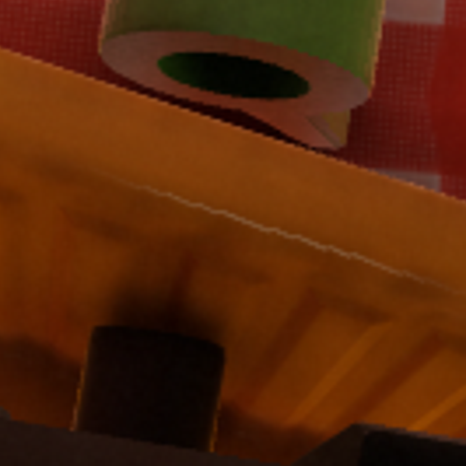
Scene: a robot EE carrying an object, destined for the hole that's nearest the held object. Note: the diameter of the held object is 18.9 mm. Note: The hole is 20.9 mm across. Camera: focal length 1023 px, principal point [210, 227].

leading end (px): [159, 334]
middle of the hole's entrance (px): [233, 77]
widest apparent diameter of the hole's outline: 156 px
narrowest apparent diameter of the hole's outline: 41 px
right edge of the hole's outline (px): [310, 90]
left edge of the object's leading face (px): [91, 323]
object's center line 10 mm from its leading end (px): [147, 408]
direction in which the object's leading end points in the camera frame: [0.16, -0.97, 0.17]
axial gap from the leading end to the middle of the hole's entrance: 35.5 mm
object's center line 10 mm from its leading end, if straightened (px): [147, 407]
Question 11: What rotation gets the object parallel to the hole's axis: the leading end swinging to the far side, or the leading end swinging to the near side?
near side
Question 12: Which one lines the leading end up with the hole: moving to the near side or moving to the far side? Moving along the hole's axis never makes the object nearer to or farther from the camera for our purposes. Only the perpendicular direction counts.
near side
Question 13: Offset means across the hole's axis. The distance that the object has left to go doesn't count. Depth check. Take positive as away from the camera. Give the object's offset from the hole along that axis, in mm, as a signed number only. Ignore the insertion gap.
+5.8
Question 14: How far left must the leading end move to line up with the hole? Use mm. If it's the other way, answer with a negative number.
-4.0
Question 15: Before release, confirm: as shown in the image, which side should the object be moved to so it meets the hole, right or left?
Right
